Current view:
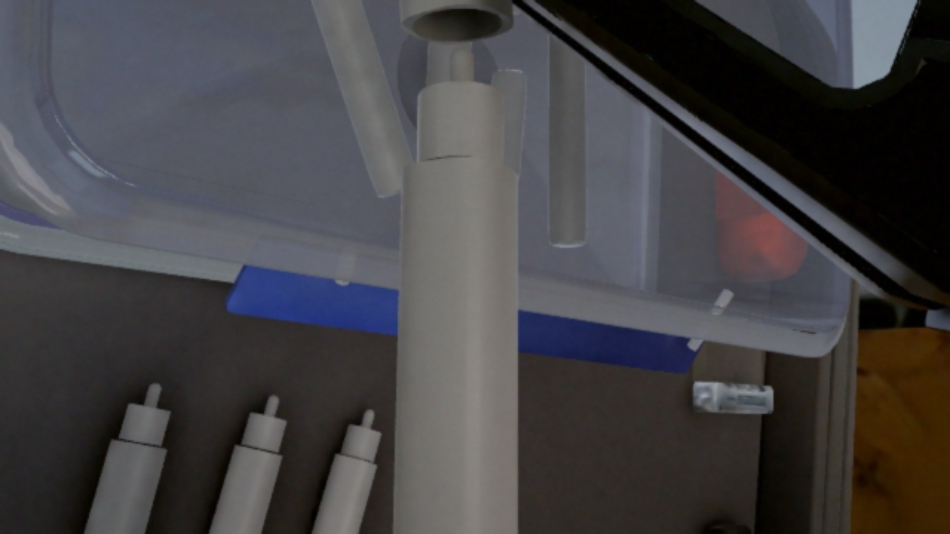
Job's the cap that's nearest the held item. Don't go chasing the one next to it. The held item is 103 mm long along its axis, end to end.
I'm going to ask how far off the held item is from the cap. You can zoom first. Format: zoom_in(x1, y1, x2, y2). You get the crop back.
zoom_in(250, 0, 680, 430)
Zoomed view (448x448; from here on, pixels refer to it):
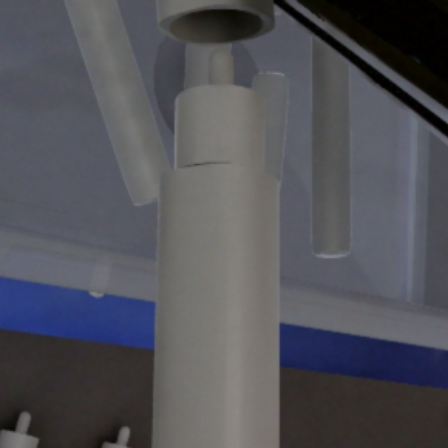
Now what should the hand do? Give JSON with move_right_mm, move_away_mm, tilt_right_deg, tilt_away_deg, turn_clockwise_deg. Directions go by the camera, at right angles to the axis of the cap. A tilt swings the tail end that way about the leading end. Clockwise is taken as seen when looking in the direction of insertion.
{"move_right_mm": -0.4, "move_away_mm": 0.2, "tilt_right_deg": 4, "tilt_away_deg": 6, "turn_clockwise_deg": 0}
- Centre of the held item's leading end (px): [220, 50]
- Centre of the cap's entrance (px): [216, 26]
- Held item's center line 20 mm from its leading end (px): [218, 217]
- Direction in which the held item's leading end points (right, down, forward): [0.01, -0.99, 0.16]
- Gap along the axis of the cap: 2.9 mm
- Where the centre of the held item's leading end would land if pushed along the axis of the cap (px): [219, 25]
